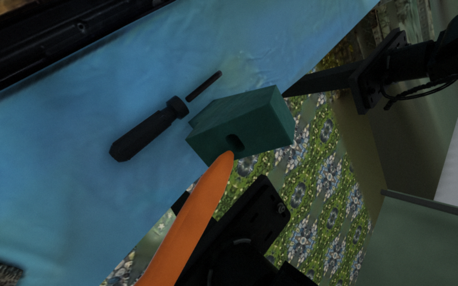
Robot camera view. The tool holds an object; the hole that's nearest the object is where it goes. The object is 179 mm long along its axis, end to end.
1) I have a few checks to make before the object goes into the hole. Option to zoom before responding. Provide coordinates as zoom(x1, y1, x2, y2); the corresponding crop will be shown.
zoom(150, 100, 280, 230)
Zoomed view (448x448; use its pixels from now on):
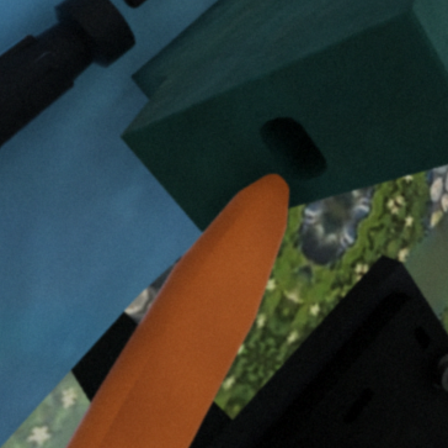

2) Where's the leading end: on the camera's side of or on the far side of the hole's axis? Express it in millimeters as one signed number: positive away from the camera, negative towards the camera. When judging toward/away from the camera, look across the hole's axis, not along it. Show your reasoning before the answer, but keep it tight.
Leading end at [276, 184], hole at [293, 149]
Gap along the axis ≈ 6.3 mm
Pushed straight in, it lands at [285, 164]
Its miss has a component of 16.9 px away from the camera
Scale that way ≈ 3.45 px/mm
Offset = 16.9 / 3.45 = 4.9 mm
=> 4.9

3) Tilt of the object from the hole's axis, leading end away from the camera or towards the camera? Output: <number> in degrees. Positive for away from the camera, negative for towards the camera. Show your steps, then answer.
If it were straight, the object would be seen about 47° from end-on
It's seen about 51° from end-on
Its rear end leans 51 - 47 = 4° away from the camera, so its leading end points towards the camera
=> -4
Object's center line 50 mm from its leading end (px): [150, 406]
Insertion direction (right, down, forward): [0.32, -0.62, 0.72]
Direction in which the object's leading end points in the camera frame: [0.39, -0.64, 0.66]
